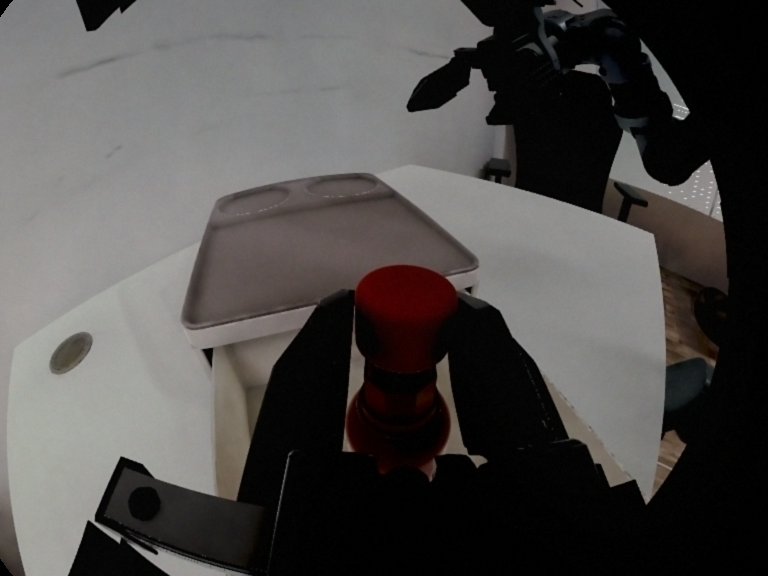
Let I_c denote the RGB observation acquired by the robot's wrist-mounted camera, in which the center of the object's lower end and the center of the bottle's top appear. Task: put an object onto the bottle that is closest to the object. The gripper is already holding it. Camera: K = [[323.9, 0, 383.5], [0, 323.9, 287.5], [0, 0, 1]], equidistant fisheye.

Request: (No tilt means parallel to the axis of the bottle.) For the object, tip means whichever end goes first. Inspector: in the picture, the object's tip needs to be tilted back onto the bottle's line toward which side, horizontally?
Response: Right
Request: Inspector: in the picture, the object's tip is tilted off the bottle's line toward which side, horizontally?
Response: Left
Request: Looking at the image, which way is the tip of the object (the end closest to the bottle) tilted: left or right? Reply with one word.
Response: left
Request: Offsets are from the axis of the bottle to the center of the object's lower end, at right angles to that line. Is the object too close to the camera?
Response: No.
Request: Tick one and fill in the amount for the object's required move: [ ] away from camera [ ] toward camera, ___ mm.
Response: Toward camera, 5.4 mm
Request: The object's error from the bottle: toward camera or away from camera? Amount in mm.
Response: Away from camera, 5.4 mm.
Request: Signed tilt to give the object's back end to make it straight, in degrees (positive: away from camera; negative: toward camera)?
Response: -2°
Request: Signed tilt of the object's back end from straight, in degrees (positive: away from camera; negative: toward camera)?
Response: +2°
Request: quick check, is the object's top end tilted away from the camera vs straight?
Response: yes
